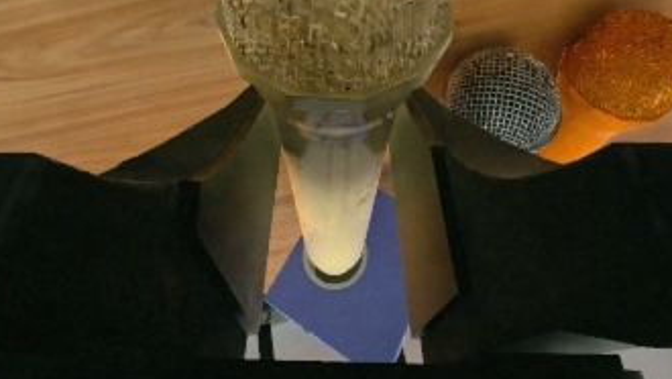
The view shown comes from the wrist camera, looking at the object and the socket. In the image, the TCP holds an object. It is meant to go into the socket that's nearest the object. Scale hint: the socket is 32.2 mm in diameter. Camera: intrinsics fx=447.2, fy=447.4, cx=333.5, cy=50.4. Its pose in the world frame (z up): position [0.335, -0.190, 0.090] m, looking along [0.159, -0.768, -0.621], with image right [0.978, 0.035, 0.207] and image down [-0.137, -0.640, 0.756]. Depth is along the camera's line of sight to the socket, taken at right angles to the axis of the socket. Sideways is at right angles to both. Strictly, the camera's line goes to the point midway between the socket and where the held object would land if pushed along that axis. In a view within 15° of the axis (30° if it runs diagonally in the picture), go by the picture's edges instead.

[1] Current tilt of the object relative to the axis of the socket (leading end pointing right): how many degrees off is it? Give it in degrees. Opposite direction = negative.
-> -5.6

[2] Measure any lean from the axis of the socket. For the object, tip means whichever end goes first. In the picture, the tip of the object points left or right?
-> left

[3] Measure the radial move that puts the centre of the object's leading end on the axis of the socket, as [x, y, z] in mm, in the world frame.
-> [0.1, 0.0, 0.4]

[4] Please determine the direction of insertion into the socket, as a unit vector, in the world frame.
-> [0.14, -0.99, 0.00]

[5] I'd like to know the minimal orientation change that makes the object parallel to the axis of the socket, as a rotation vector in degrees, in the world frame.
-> [-1, 0, 6]

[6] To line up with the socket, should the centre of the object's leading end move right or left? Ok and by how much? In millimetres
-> 0.0 mm
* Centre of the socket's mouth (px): (334, 253)
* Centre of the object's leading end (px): (334, 251)
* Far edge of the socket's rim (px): (324, 227)
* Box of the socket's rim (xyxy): [307, 224, 362, 284]
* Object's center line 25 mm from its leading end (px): (334, 239)
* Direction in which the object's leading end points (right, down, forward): [0.00, 0.62, 0.79]
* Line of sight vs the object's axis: 13.9°
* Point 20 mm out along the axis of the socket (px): (331, 243)

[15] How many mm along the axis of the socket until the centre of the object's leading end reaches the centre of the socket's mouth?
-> Hard to tell when looking along the axis: probably 0 to 19 mm. A side view would help.
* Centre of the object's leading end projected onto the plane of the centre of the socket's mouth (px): (334, 252)
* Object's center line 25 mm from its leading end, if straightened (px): (329, 239)
